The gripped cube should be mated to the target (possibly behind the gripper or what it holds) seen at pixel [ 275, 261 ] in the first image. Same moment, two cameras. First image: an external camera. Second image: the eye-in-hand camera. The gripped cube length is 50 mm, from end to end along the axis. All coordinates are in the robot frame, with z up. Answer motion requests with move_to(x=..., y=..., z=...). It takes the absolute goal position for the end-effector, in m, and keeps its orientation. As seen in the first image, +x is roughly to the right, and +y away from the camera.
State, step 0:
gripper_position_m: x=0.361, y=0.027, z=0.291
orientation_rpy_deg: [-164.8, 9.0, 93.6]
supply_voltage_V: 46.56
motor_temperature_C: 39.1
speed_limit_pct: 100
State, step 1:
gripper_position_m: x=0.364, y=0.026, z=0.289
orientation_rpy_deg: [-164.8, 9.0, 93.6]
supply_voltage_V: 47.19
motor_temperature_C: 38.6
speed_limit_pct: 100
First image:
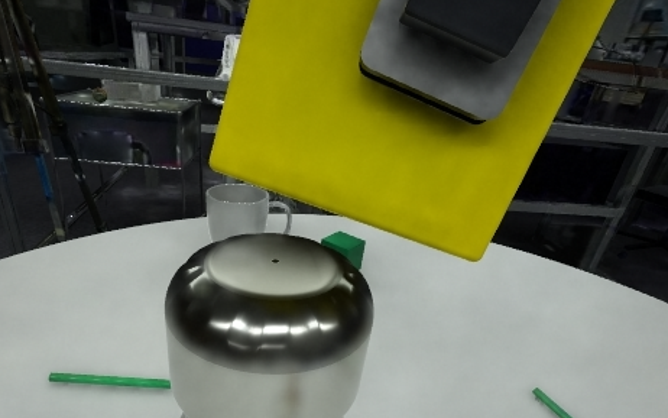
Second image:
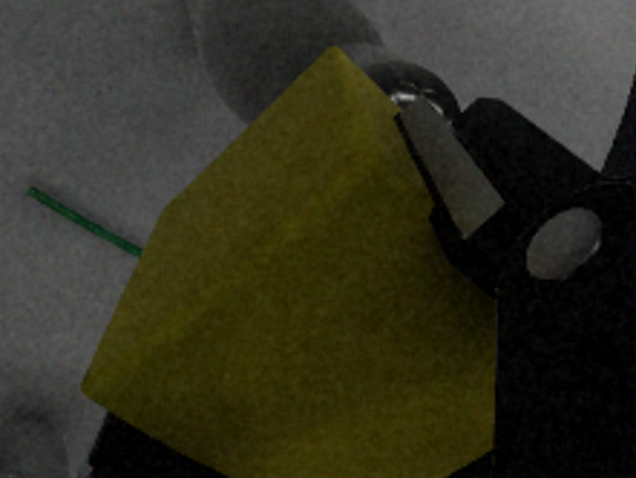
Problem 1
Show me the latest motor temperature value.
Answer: 38.6 C
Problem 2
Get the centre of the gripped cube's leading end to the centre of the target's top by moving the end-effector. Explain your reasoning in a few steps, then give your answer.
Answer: Now at x=0.364, y=0.026, z=0.289
Move by x=-0.011, y=-0.017, z=-0.010
x: 0.364 - 0.011 = 0.353
y: 0.026 - 0.017 = 0.009
z: 0.289 - 0.010 = 0.279
=> move_to(x=0.353, y=0.009, z=0.279)
